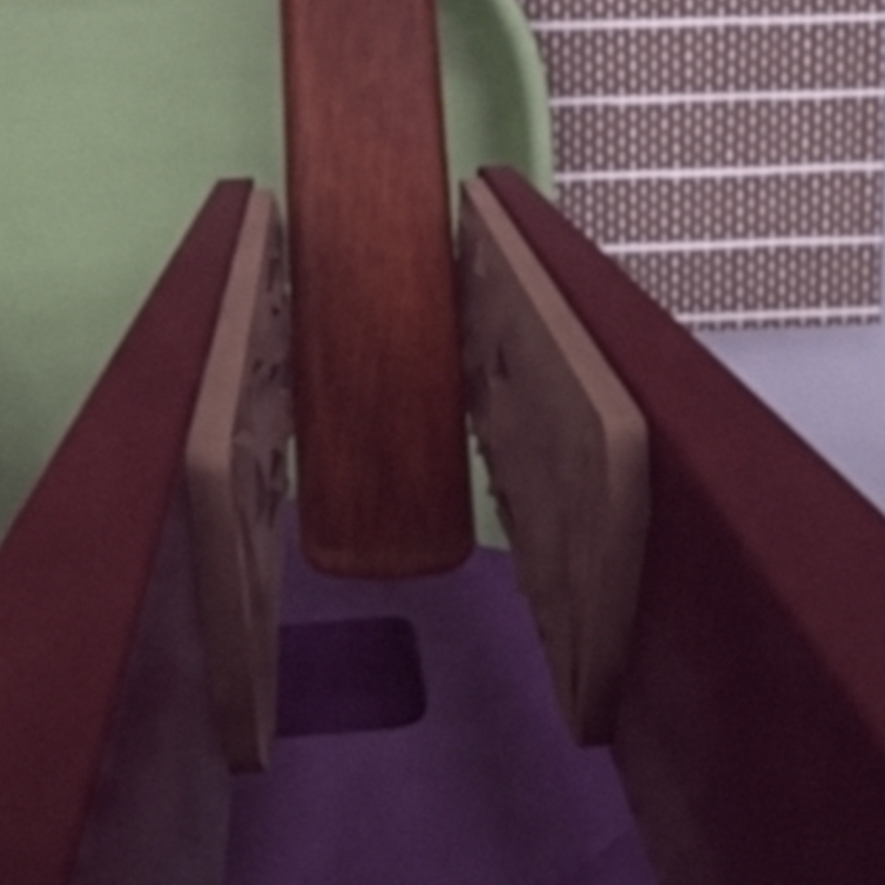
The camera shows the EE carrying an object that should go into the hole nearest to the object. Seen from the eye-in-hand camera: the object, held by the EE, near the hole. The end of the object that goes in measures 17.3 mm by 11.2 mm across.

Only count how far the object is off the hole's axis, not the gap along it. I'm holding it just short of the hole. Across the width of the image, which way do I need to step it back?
To the left.

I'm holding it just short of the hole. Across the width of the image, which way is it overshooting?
To the right.

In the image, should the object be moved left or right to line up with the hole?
Left

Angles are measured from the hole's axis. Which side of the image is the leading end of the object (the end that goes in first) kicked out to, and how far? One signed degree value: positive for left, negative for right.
2°

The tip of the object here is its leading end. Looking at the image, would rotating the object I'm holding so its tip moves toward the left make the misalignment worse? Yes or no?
Yes

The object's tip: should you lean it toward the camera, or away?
away

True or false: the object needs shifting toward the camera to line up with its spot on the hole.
False

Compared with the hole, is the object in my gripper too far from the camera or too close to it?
It's too close to the camera.
